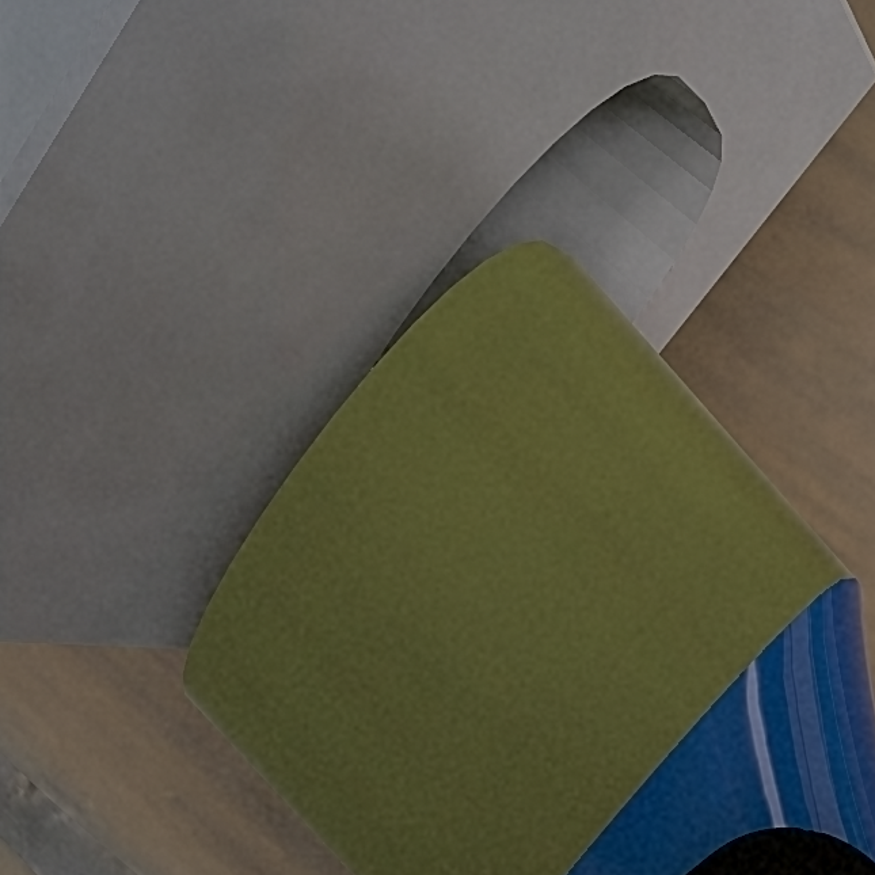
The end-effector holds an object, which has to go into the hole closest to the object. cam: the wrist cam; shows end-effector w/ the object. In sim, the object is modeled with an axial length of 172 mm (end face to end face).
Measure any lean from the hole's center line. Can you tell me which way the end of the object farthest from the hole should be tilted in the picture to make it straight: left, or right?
Left

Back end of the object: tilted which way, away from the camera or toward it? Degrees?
Away from the camera, 3°

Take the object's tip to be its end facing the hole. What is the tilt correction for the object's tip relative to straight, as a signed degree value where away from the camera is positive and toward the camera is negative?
+3°
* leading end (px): (396, 492)
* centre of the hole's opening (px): (521, 335)
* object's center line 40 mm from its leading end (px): (696, 801)

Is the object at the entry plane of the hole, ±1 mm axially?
no
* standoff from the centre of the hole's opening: 4.8 mm
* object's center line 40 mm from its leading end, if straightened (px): (675, 814)
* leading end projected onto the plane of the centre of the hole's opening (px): (369, 460)
